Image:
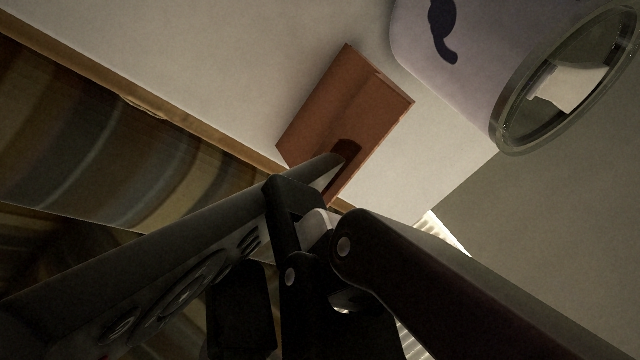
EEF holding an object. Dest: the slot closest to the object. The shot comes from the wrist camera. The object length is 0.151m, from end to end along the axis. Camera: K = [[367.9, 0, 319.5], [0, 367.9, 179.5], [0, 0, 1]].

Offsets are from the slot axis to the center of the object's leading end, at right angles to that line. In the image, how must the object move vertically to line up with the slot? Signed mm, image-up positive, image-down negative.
+4.7 mm
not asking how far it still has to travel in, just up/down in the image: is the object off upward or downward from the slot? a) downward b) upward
a
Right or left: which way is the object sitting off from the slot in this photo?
left
